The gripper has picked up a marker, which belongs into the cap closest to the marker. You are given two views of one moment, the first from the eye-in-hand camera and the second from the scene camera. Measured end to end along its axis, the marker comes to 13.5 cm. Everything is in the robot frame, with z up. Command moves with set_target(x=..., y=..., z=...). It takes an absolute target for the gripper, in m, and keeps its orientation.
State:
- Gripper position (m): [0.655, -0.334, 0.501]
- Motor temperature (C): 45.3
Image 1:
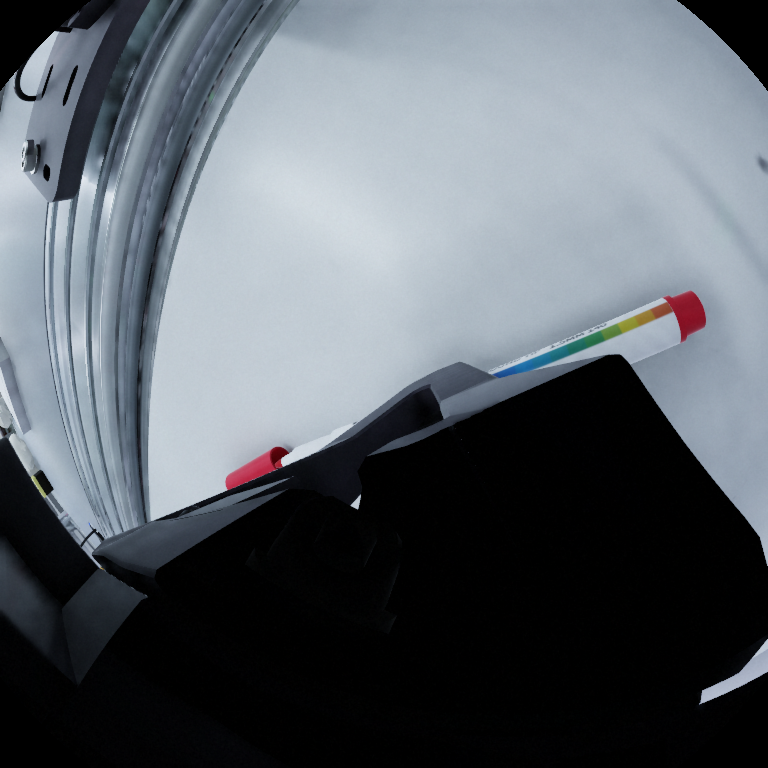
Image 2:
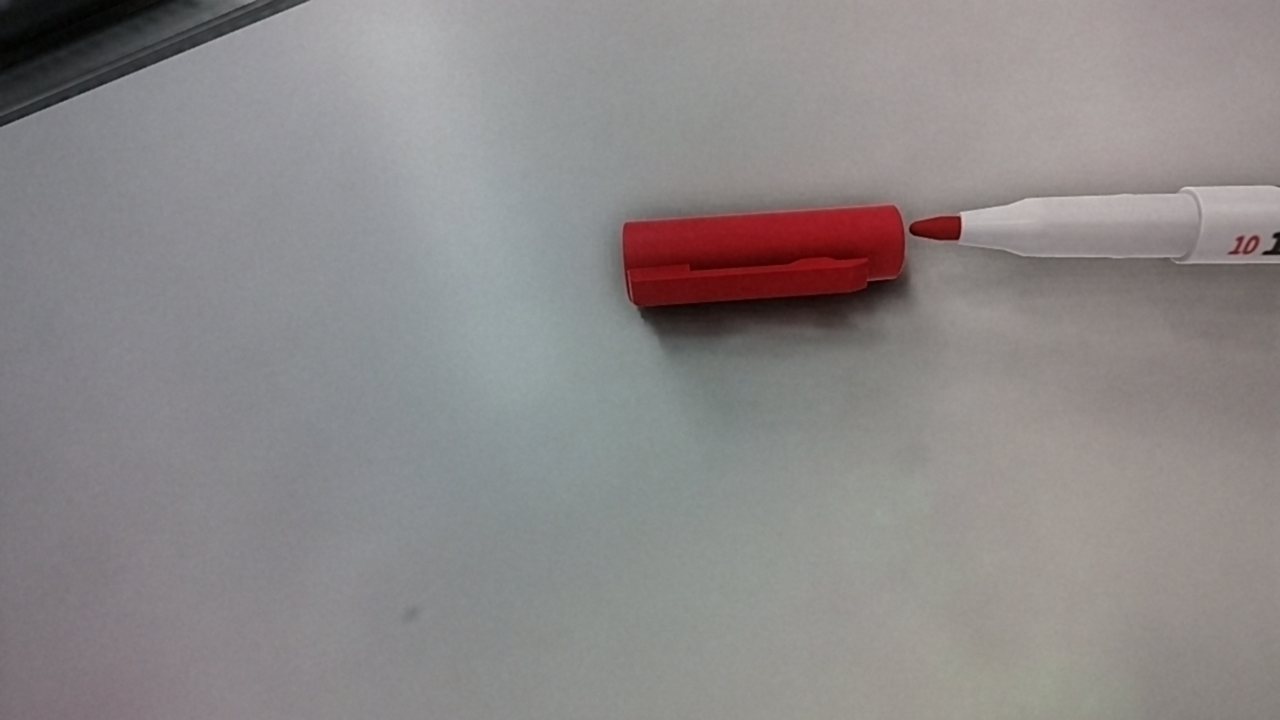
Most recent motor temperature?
45.3 C
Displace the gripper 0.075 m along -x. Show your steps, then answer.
Now at [0.655, -0.334, 0.501]
Move by [-0.075, 0.000, 0.000]
x: 0.655 - 0.075 = 0.580
y: -0.334 + 0.000 = -0.334
z: 0.501 + 0.000 = 0.501
=> set_target(x=0.580, y=-0.334, z=0.501)
